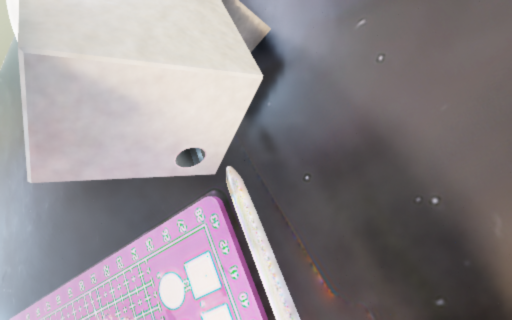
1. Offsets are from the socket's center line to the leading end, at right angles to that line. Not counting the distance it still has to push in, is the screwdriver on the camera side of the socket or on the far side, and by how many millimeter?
On the camera side, 0.9 mm.

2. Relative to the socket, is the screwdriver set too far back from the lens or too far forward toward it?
Too far forward toward the lens, 0.9 mm.

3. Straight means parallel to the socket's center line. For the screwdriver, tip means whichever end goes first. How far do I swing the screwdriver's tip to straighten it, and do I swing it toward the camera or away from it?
10°, away from the camera

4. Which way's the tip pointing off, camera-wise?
Toward the camera.

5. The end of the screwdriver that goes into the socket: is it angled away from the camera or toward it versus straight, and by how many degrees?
Toward the camera, 10°

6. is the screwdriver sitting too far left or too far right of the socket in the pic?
too far right

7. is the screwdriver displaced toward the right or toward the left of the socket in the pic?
toward the right

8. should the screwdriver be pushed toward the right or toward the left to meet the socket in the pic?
toward the left
